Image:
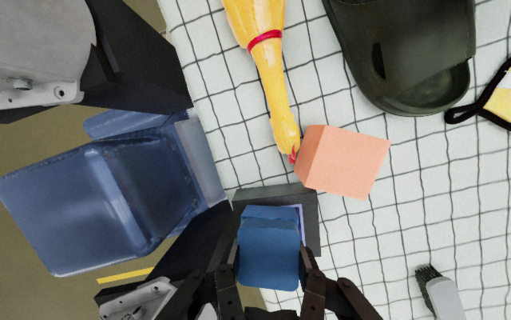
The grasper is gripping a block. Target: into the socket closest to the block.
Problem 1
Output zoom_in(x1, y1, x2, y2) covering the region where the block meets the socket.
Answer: zoom_in(200, 160, 350, 310)
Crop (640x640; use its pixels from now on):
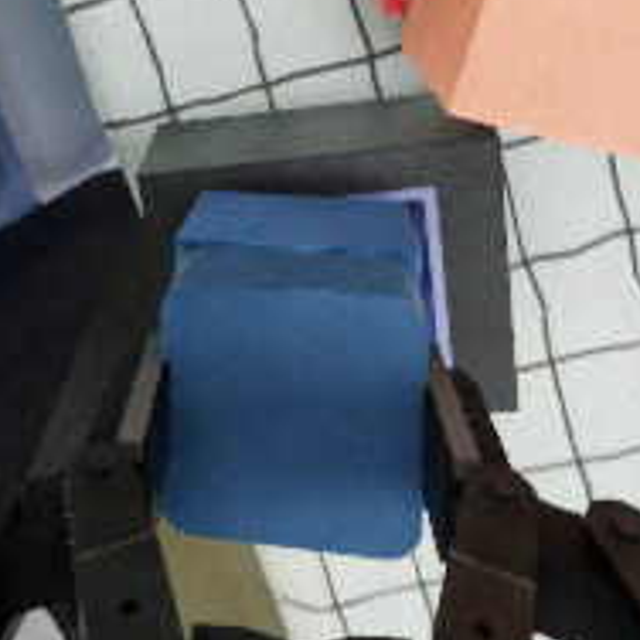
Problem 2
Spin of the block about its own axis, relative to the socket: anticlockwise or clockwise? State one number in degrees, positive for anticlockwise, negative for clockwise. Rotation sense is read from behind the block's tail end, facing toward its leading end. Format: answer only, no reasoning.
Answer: -8
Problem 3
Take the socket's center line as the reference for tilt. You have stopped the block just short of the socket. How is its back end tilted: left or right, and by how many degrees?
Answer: Left, 4°
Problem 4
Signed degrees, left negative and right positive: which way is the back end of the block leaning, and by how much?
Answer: -4°
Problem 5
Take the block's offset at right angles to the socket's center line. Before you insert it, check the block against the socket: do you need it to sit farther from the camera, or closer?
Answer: Farther
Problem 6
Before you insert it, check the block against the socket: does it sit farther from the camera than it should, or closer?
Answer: Closer
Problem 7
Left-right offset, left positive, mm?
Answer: 9.3 mm
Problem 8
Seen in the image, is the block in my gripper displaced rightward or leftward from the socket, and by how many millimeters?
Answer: Leftward, 9.3 mm
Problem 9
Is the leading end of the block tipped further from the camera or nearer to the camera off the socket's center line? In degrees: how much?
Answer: 10° further
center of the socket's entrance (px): [331, 301]
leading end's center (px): [300, 295]
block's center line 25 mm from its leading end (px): [296, 339]
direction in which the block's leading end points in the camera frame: [0.14, -0.04, 0.99]
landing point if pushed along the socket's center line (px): [299, 276]
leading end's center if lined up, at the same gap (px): [333, 321]
